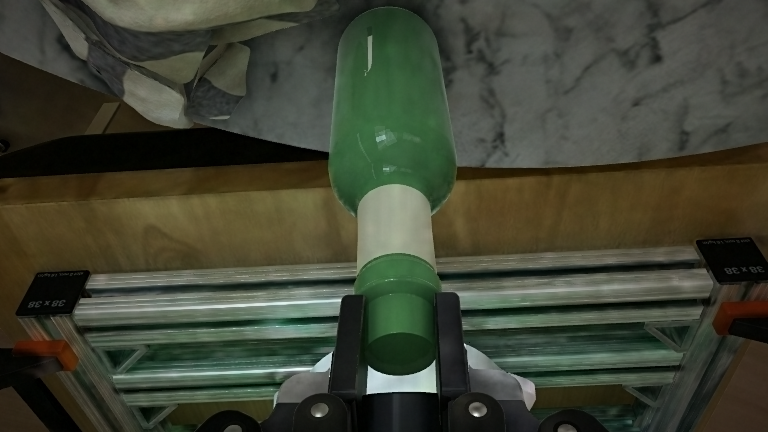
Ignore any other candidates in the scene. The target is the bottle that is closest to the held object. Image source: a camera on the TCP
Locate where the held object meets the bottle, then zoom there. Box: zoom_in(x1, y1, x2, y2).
zoom_in(310, 242, 500, 432)
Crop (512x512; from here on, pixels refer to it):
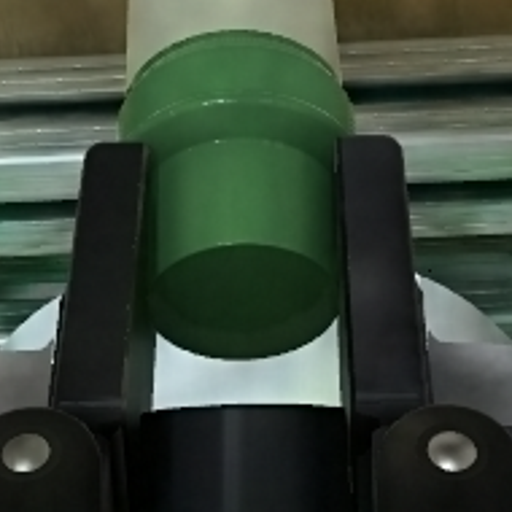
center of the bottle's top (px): (242, 305)
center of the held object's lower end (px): (246, 414)
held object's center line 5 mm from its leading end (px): (247, 468)
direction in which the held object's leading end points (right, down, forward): [-0.02, -0.93, 0.36]
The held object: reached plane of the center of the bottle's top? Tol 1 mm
no
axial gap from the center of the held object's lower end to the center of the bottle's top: 10.6 mm
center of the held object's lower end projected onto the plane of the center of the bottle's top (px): (242, 323)
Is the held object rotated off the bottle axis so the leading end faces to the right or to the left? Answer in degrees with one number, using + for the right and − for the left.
1
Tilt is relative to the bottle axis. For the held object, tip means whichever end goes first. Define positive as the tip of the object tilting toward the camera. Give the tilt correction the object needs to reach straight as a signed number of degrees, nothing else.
-27
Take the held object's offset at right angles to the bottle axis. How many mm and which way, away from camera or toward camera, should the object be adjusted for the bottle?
3.1 mm toward the camera.
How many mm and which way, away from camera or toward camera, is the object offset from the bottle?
3.1 mm away from the camera.
